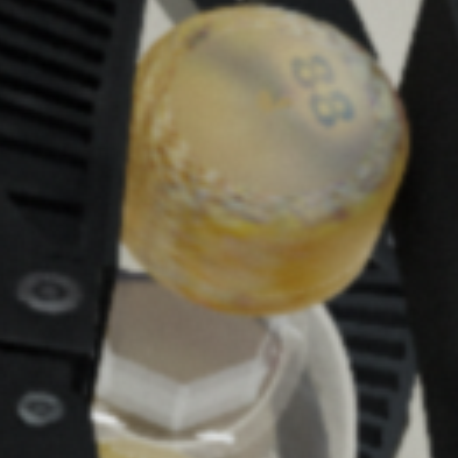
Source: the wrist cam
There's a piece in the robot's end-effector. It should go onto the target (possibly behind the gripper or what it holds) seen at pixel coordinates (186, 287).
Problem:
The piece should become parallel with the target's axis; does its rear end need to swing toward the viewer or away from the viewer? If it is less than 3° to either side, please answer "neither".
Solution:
Toward

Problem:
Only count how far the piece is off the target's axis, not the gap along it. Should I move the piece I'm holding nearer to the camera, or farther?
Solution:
I should move it nearer.

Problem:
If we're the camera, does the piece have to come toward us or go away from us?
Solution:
toward us

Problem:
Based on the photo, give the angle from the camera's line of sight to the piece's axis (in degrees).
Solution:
37°

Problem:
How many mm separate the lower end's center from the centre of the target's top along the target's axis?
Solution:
5.5 mm

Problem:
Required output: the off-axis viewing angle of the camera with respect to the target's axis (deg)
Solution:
21°

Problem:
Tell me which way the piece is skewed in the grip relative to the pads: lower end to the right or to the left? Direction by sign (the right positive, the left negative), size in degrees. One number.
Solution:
-1

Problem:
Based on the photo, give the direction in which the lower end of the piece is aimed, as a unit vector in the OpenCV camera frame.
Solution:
[-0.19, 0.63, 0.75]

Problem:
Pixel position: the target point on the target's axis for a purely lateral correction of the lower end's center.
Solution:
x=190, y=268

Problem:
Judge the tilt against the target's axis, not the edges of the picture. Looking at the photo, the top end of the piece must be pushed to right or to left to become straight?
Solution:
left

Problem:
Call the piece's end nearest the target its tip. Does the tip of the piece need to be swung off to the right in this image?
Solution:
Yes.

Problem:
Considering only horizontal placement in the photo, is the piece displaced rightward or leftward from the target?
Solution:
It's displaced rightward.

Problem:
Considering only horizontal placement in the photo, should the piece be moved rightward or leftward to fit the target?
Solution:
It should be moved leftward.

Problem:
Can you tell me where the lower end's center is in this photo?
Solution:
x=242, y=199
